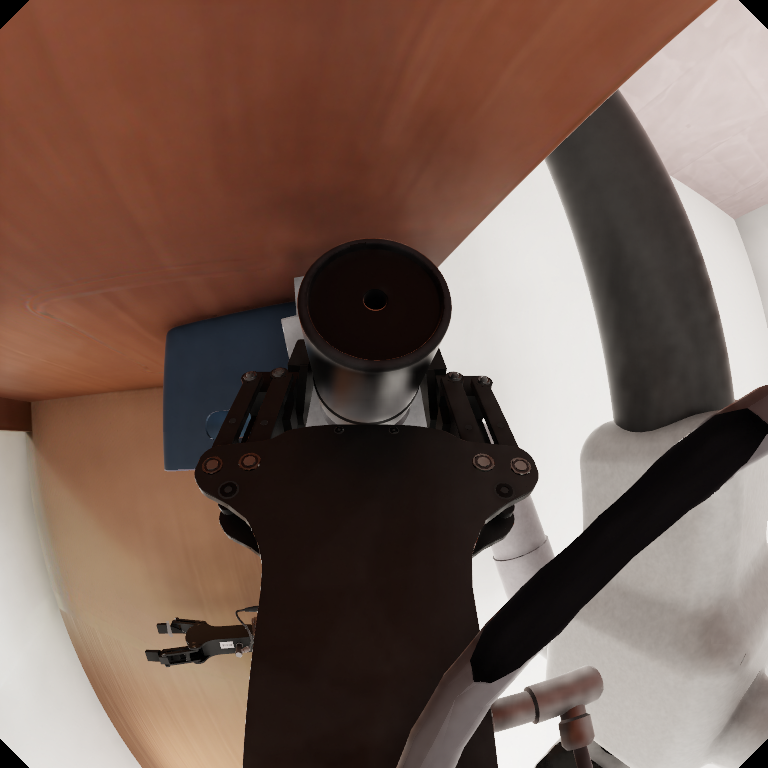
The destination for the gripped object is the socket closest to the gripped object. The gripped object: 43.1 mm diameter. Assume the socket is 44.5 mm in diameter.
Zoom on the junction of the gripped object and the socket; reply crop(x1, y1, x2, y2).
crop(240, 240, 620, 620)
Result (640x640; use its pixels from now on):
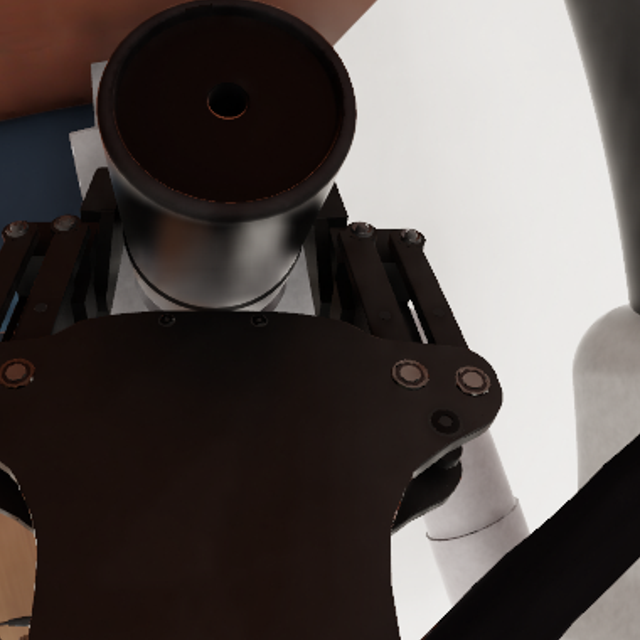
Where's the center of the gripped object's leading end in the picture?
(211, 245)
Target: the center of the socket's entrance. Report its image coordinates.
(210, 264)
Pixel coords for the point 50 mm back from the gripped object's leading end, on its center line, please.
(220, 164)
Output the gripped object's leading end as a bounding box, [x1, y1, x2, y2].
[130, 170, 292, 325]
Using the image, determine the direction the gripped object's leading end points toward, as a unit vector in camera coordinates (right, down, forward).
[-0.08, 0.30, 0.95]
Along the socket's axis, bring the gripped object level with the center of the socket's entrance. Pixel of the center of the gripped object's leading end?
(212, 240)
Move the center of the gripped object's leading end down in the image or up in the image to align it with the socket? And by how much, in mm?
down, 6.7 mm
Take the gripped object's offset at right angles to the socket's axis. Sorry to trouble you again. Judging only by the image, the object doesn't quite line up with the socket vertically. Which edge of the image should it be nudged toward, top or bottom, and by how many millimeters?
Bottom, 6.7 mm
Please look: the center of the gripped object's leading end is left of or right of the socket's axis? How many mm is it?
right, 0.4 mm
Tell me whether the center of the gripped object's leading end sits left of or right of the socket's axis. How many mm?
right, 0.4 mm
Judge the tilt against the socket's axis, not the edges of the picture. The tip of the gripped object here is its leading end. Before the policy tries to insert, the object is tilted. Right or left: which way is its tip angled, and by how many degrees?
Left, 3 degrees
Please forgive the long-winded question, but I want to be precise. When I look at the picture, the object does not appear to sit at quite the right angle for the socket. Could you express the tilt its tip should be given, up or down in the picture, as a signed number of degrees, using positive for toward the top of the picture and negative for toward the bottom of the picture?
+25°
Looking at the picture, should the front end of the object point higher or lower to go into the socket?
higher
